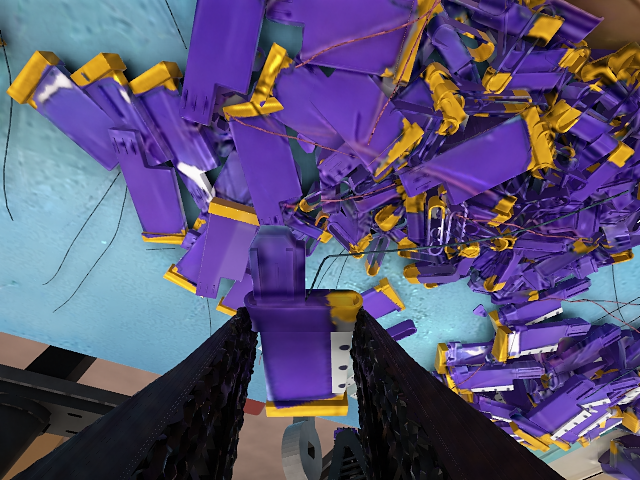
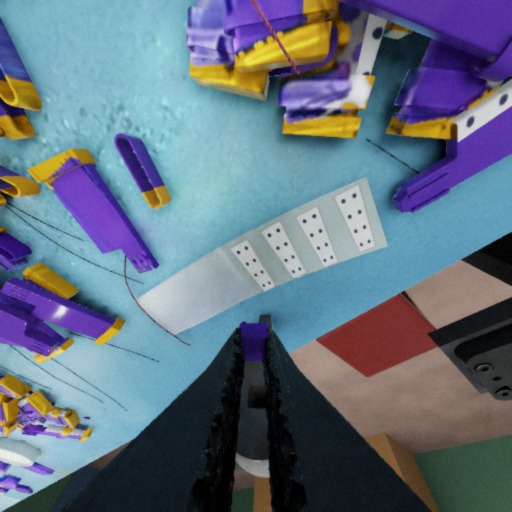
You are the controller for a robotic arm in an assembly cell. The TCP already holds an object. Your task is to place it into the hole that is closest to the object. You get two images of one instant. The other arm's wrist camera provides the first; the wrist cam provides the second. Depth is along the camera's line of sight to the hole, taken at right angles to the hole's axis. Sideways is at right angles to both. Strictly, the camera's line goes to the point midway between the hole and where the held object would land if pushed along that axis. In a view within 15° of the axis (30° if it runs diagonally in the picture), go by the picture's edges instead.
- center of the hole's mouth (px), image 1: (311, 450)
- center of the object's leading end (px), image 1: (334, 435)
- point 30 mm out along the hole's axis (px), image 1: (338, 443)
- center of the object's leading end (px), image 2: (254, 354)
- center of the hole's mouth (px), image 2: (260, 396)
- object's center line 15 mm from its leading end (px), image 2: (254, 339)
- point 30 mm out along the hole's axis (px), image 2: (251, 363)
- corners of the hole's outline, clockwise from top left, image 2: (249, 385), (273, 385), (273, 408), (246, 408)
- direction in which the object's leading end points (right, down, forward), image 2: [0.00, 0.80, 0.59]
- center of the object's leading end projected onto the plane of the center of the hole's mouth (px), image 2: (261, 382)
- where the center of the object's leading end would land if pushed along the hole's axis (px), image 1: (311, 441)

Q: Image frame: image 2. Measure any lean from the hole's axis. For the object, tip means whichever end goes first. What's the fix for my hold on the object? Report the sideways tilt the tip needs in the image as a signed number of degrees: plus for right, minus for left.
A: 7°

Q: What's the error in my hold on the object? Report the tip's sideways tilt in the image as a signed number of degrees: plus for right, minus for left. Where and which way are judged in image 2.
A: -7°

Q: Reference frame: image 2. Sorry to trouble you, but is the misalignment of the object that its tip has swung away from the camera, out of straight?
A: Yes

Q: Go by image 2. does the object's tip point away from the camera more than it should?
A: yes

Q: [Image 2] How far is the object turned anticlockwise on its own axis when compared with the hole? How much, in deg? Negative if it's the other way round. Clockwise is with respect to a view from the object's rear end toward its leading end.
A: 3

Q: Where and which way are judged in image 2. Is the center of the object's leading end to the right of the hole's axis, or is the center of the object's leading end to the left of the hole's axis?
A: right

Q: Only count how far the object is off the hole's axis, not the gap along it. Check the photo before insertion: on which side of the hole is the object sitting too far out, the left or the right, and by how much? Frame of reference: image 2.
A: The right, 3 mm

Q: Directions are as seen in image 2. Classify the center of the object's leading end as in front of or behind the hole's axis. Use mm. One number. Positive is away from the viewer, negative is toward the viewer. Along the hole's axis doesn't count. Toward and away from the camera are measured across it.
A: 7

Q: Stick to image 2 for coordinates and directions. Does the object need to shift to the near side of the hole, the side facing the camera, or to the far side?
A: near

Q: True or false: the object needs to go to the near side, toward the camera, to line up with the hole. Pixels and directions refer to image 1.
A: True

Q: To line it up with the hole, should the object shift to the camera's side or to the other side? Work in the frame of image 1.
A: the camera's side
